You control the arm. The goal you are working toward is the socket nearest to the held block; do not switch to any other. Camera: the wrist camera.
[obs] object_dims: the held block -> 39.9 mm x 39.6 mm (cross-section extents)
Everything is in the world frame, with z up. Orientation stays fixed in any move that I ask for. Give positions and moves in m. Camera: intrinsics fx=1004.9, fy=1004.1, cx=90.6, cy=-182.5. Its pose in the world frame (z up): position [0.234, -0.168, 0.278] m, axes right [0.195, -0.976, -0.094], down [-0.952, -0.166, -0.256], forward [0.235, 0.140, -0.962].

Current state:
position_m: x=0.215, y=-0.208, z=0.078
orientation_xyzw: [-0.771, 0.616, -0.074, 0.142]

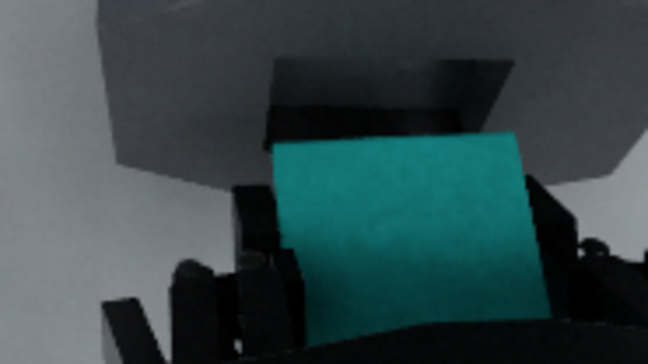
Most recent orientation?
[-0.771, 0.616, -0.074, 0.142]

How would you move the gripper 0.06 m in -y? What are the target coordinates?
x=0.215, y=-0.268, z=0.078
